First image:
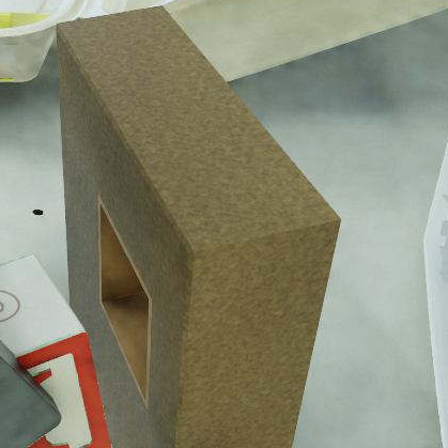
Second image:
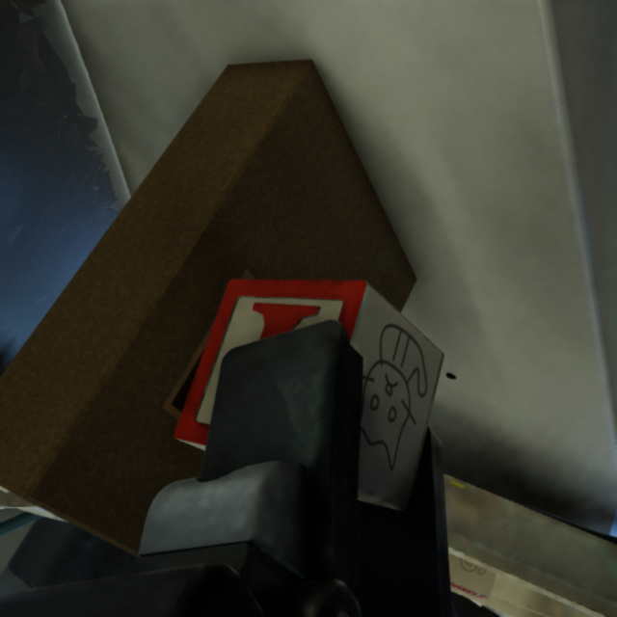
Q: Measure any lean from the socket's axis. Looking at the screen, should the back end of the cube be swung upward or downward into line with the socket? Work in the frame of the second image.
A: downward
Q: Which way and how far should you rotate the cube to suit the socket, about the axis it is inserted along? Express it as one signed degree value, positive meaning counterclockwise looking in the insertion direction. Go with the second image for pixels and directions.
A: -10°
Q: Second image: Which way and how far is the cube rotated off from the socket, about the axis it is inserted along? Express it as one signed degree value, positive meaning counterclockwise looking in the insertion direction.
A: +10°
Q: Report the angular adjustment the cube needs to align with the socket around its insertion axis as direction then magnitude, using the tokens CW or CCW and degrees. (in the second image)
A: CW 10
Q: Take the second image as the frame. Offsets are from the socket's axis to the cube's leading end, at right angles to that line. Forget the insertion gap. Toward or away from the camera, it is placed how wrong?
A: Too much toward the camera
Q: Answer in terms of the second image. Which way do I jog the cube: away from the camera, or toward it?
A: away
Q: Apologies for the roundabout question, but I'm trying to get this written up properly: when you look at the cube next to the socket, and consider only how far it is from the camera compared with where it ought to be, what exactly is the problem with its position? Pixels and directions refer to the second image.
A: It's too close to the camera
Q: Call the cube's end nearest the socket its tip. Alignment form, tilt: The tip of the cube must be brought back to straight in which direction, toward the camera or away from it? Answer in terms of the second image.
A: The tip must be brought back 4° toward the camera.
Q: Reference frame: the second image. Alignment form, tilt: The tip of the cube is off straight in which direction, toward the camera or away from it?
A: The tip is off straight by 4° away from the camera.
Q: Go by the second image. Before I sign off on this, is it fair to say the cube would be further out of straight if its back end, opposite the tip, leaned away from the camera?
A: No
